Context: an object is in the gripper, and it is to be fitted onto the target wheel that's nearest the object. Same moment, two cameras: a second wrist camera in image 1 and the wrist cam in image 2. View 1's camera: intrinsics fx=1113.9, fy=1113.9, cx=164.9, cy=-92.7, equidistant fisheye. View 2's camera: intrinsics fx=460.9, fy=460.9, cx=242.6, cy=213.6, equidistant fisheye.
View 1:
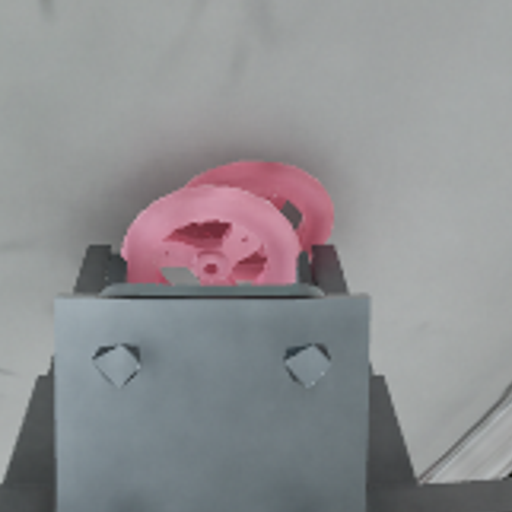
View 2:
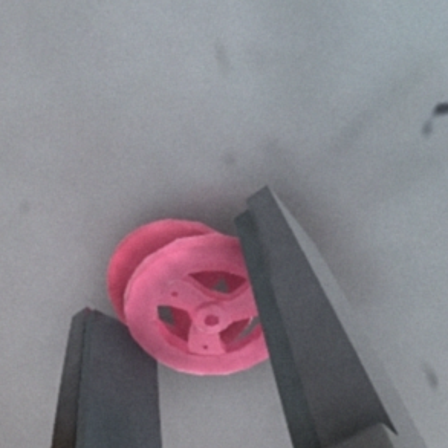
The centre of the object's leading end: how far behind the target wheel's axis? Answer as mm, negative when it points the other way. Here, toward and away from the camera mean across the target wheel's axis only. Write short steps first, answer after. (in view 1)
View 1: leading end at [211, 250], target wheel at [251, 234]
View 2: leading end at [210, 302], target wheel at [178, 298]
Let g be the gap along the axis, d the offset away from view 1's camera, and s the offset to the right in view 1
s ≈ -7.3 mm
In view 1 it looks 2.0 mm out along the axis: 0.76 g + 0.64 d + 0.02 s = 2.0
In view 2 it looks 5.8 mm across the axis (right is positive): -0.88 d - 0.47 s = 5.8
Solving: g = 5.1 mm, d = -2.7 mm
Final answer: -2.7

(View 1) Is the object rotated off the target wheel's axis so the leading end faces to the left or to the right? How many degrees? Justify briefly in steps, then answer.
Leading end at [211, 250]
10 mm back along its center line: [211, 288]
If it were straight, that would be at [215, 295]
The difference has a component of 3.2 px to the left
At about 6.02 px/mm, that's 3.2 / 6.02 = 0.5 mm
Its back end leans asin(0.5 / 10) = 3° that way, so its leading end points to the right
Final answer: 3 degrees right

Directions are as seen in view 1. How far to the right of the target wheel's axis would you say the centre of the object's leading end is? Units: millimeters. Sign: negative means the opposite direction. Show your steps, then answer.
Leading end at [211, 250], target wheel at [251, 234]
Gap along the axis ≈ 5.0 mm
Pushed straight on, it lands at [209, 229]
Its miss has a component of 41.0 px to the left
Scale that way ≈ 5.65 px/mm
Offset = 41.0 / 5.65 = 7.3 mm
Final answer: -7.3

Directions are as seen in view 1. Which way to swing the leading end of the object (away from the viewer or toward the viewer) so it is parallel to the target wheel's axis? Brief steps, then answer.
If it were straight, the object would be seen about 50° from end-on
It's seen about 40° from end-on
Its back end leans 50 - 40 = 10° toward the viewer, so its leading end points away from the viewer
Final answer: Toward
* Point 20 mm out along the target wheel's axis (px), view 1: [262, 323]
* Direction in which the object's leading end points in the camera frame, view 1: [0.04, -0.38, 0.93]
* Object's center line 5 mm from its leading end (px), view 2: [211, 320]
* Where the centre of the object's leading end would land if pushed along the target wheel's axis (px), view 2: [214, 288]

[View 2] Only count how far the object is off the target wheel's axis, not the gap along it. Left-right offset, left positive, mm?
-6.0 mm

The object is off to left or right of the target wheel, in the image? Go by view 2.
Right
